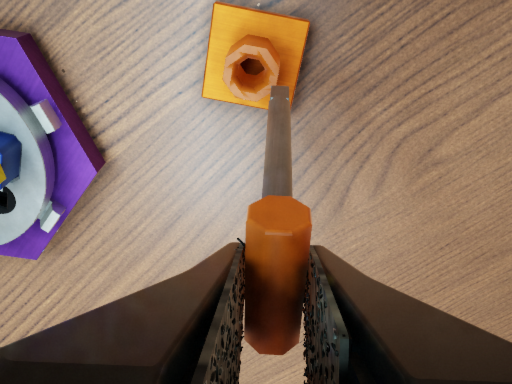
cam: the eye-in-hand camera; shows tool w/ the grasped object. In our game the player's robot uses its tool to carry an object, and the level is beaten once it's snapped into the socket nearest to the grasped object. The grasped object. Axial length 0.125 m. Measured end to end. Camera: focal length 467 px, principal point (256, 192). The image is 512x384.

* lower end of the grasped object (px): (279, 92)
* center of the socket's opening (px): (250, 73)
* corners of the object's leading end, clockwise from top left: (272, 84), (287, 84), (286, 99), (271, 99)
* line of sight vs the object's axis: 22 deg
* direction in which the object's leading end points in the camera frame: [0.05, -0.56, 0.83]
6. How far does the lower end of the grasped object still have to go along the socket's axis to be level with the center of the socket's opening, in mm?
Unclear from nearly end-on: probably 0 to 24 mm. A look from the side would help.
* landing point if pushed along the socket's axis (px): (279, 83)
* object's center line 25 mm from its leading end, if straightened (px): (279, 109)
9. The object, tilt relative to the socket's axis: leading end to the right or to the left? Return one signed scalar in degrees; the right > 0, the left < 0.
1
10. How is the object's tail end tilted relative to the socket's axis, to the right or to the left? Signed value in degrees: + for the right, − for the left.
-1
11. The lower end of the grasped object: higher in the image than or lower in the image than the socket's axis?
lower
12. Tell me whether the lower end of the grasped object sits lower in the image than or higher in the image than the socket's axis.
lower
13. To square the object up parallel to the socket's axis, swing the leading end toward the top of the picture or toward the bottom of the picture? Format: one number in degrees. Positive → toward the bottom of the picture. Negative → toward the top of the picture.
6
